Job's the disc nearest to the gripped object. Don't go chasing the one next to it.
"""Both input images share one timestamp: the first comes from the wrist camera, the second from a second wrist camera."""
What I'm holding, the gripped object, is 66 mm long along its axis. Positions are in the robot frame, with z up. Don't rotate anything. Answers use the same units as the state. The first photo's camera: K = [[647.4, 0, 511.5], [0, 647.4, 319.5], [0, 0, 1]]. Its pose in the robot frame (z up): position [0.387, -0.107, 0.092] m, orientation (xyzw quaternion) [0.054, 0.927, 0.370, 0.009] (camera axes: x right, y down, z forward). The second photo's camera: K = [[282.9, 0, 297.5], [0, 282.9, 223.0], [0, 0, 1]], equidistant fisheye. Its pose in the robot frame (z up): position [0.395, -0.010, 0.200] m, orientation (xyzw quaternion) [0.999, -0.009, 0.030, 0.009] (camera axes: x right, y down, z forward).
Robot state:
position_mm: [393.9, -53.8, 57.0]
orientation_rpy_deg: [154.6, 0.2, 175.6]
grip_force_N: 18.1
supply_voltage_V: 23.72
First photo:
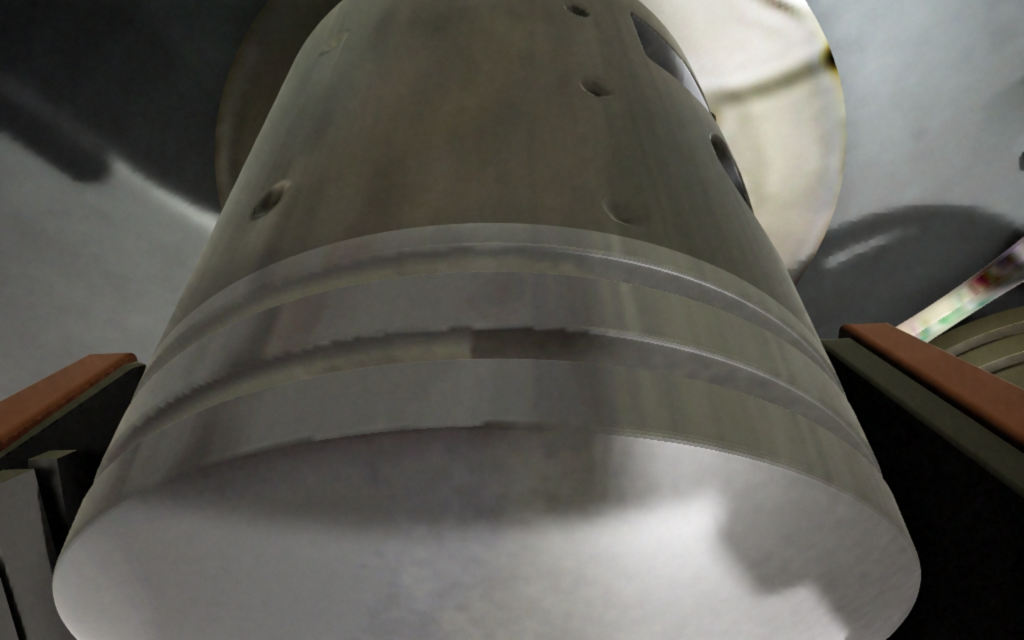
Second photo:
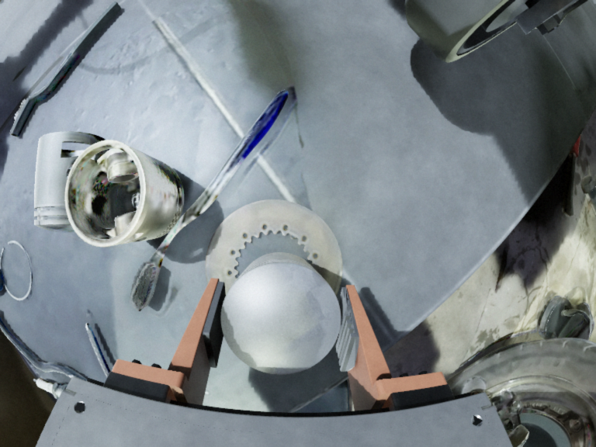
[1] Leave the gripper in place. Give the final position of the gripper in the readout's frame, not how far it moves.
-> [393.9, -53.8, 57.0]
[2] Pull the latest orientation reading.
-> [154.6, 0.2, 175.6]
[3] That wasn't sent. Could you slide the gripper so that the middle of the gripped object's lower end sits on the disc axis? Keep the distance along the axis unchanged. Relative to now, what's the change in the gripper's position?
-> [-4.1, 15.4, 0.0]
